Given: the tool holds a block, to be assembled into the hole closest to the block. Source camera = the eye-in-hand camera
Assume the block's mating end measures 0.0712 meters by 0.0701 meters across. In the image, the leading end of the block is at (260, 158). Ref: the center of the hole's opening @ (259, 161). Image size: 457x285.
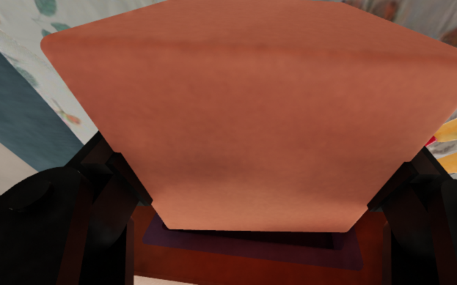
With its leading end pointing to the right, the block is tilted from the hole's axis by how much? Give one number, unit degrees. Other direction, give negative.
-5
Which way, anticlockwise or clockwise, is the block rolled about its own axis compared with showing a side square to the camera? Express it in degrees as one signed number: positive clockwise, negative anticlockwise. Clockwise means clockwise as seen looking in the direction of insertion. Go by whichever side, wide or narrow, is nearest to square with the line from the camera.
-2
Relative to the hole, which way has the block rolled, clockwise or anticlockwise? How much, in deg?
anticlockwise, 6°
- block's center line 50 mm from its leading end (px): (265, 75)
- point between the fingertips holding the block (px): (264, 103)
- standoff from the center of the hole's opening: 3.2 mm
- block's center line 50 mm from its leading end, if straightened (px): (254, 75)
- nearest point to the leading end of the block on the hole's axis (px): (259, 158)
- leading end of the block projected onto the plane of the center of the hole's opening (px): (260, 162)
